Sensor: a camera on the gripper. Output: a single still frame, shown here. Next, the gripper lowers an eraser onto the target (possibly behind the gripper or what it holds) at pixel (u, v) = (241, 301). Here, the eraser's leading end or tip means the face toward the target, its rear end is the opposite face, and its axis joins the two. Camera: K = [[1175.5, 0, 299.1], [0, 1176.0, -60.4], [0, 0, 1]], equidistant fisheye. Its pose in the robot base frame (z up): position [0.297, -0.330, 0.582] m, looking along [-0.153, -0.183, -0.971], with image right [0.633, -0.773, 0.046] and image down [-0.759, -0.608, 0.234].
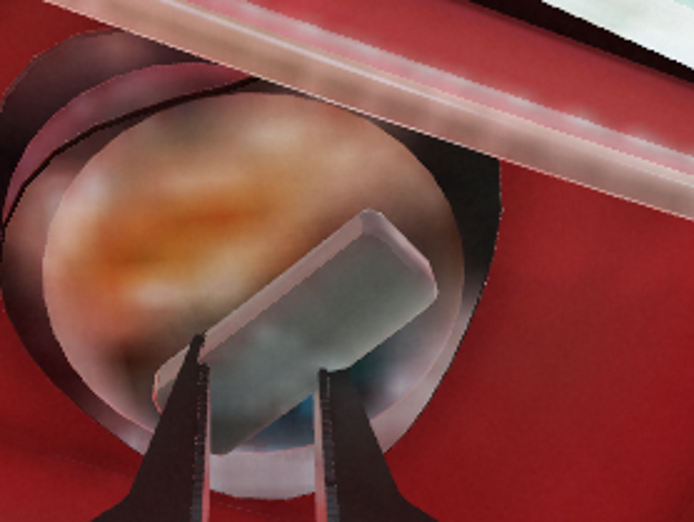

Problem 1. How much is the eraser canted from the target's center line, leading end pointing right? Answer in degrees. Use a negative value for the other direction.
0
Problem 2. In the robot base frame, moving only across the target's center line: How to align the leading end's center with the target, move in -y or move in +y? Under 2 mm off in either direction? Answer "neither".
+y
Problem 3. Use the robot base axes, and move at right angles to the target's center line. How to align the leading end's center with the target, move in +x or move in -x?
-x
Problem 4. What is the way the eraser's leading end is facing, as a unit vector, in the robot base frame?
[-0.02, -0.01, -1.00]
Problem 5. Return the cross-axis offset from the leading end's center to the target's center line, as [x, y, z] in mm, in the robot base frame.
[-4.1, 4.4, 0.0]
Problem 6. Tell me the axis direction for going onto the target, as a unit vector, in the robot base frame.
[0.00, 0.00, -1.00]
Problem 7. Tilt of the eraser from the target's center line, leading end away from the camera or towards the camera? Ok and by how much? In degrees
1° away
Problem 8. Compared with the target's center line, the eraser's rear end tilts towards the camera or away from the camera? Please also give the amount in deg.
1° towards
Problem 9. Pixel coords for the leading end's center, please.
(290, 318)
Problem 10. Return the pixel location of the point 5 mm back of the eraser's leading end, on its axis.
(292, 339)
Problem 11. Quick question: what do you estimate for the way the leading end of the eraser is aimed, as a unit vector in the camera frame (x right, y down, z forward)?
[-0.05, -0.22, 0.98]
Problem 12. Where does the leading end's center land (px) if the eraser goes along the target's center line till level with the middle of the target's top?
(288, 297)
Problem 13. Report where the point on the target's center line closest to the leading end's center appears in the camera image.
(241, 322)
